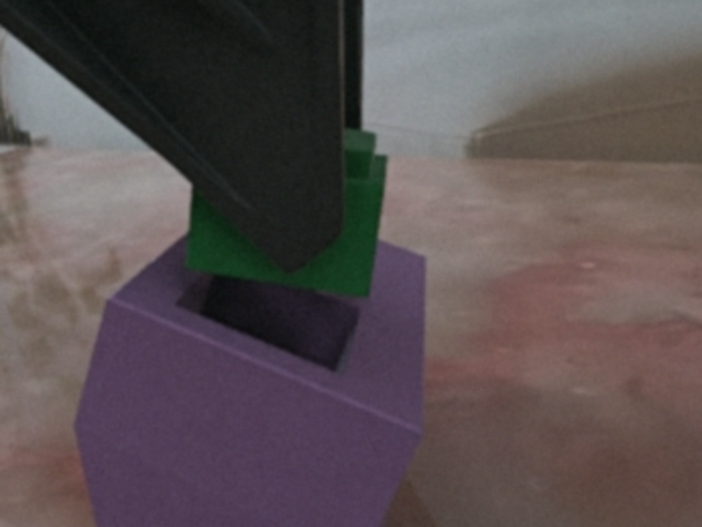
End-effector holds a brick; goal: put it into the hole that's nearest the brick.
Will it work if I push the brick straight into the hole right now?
Not yet. Tilt the brick's tail end 13 degrees to the right, pivoting on its leading end. Move the brick 1.0 mm to the right and 1.5 mm away from the viewer. Then guide it straight in.
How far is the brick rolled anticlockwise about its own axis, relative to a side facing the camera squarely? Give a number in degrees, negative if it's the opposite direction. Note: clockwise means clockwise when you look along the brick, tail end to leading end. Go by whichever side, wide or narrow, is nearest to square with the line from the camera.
-6
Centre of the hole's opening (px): (273, 307)
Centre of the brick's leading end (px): (286, 257)
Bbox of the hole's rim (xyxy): [173, 254, 361, 376]
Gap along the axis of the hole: 11.5 mm
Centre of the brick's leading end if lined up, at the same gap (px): (292, 256)
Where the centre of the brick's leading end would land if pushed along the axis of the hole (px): (268, 308)
